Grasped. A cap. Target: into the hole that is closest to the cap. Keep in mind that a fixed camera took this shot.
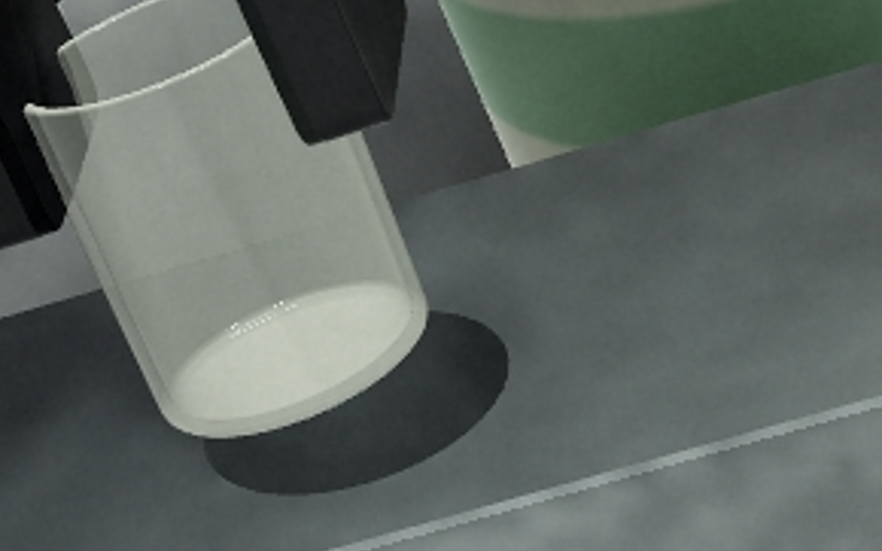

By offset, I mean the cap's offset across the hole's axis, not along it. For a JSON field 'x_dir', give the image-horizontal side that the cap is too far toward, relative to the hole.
left

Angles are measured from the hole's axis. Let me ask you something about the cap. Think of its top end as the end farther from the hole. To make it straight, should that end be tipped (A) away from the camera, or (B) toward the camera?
B

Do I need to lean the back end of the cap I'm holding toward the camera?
Yes.

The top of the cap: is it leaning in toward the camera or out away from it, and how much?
Out away from the camera, 6 degrees

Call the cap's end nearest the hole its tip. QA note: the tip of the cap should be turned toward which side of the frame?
Left

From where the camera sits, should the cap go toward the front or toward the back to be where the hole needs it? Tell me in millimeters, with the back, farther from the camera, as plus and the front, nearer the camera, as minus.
-4.7 mm

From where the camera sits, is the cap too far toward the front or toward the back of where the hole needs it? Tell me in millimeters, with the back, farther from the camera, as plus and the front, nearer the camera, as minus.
+4.7 mm
